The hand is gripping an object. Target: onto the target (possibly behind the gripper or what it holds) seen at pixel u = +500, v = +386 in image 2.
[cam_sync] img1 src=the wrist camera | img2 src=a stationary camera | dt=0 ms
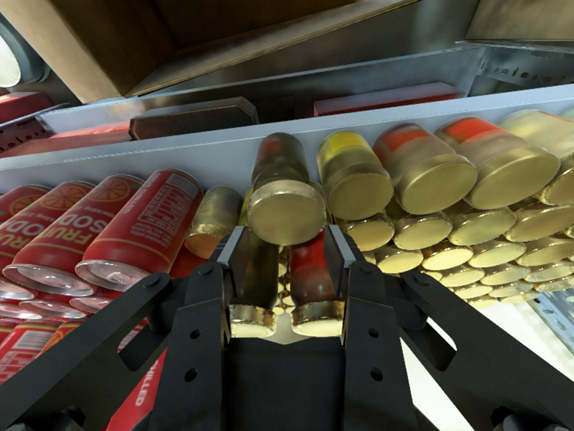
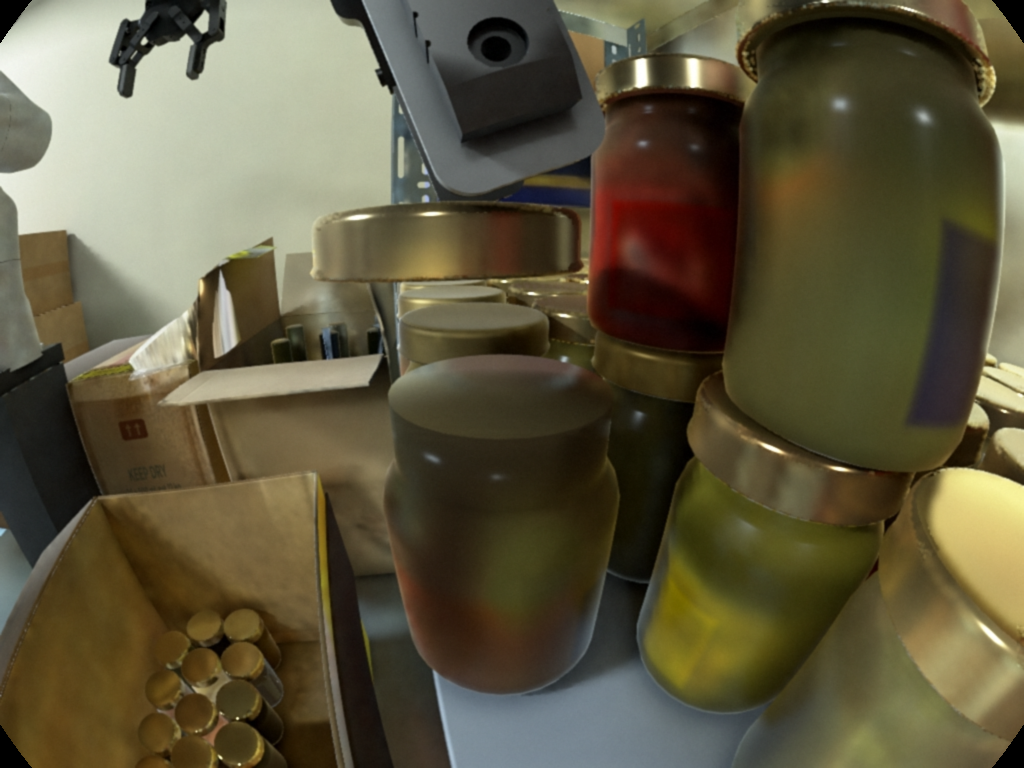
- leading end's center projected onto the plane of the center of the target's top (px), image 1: (286, 190)
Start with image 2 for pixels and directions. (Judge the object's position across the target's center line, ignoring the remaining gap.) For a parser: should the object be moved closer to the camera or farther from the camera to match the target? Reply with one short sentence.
It should be moved closer to the camera.
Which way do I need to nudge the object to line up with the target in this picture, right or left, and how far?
Right, 9.9 mm
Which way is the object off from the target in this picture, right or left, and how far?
Left, 9.9 mm
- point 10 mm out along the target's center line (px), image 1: (279, 208)
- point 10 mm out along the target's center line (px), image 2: (500, 335)
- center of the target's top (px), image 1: (279, 200)
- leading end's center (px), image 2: (447, 266)
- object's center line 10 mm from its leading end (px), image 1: (286, 222)
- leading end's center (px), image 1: (286, 211)
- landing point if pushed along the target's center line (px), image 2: (450, 378)
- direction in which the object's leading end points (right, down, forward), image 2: [-0.01, 0.94, 0.35]
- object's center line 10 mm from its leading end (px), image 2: (446, 214)
